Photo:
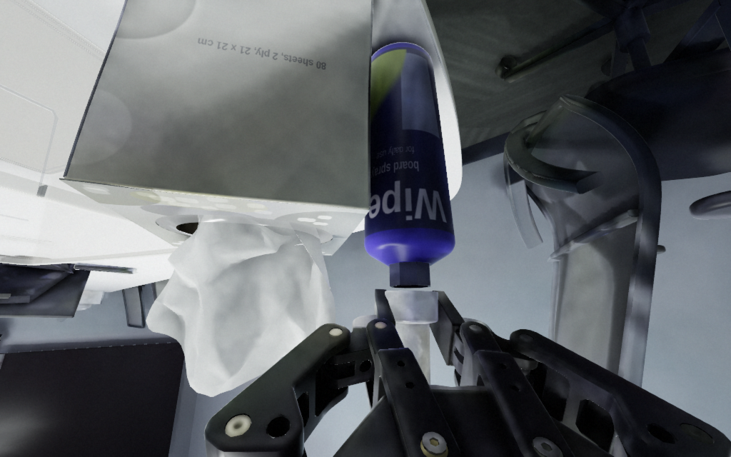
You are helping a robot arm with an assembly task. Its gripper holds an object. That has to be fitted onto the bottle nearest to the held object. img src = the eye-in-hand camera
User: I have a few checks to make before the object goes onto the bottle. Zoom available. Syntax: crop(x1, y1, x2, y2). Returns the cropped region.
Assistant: crop(370, 260, 480, 370)
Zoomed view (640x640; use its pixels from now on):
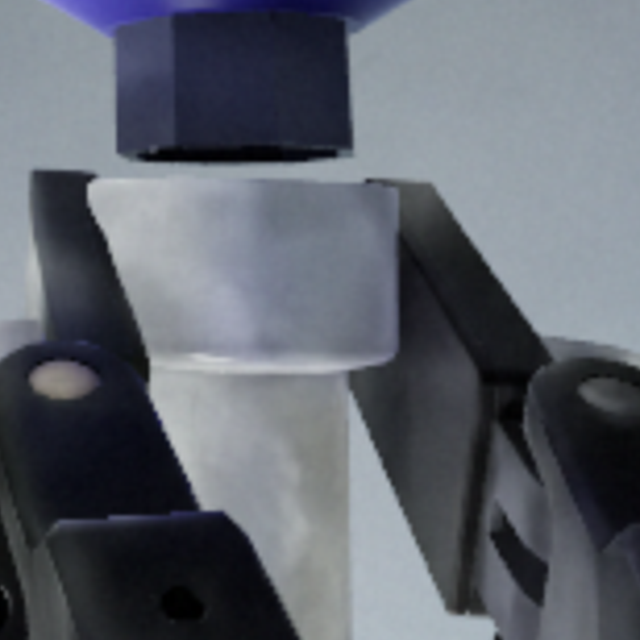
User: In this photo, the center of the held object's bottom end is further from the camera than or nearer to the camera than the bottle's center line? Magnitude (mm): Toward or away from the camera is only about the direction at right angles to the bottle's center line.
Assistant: Hard to tell from this view: probably between 12.0 mm nearer and 7.0 mm further. A closer look or another angle would help.
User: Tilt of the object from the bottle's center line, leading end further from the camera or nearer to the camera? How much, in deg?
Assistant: nearer, 2 degrees
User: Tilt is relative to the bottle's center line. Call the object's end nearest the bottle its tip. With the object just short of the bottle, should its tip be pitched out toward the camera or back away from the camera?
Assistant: Back away from the camera
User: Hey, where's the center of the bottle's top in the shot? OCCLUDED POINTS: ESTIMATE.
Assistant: [237, 155]
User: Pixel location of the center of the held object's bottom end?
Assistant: [240, 185]
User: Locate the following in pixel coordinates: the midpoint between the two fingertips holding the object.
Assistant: [220, 262]
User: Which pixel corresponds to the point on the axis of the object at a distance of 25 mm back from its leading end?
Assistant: [244, 469]
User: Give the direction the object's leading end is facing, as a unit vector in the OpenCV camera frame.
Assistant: [0.02, -0.97, 0.24]
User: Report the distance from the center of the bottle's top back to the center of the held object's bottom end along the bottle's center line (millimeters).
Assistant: 2.7 mm
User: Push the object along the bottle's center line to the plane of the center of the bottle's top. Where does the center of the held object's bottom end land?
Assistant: [239, 155]
